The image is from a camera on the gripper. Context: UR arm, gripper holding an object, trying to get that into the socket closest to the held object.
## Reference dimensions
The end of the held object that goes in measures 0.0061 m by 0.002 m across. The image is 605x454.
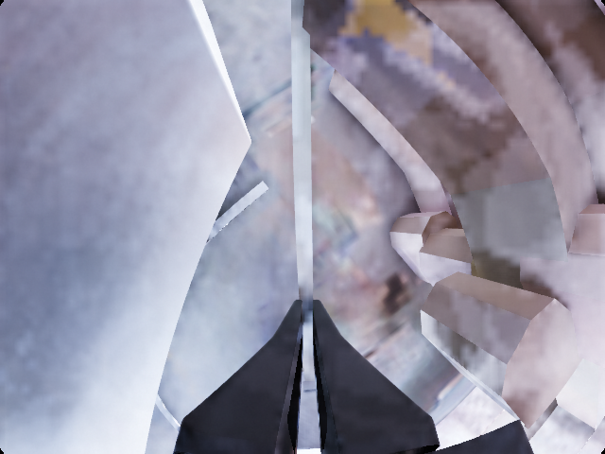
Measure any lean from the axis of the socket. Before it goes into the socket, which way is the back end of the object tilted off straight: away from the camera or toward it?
The back end is tilted 3° away from the camera.
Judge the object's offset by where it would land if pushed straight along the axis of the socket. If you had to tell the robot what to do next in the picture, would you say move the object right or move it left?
I'd say move it right.
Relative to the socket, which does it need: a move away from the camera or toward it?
toward
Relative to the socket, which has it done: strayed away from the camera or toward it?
away
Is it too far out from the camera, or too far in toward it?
Too far out from the camera, 4.3 mm.
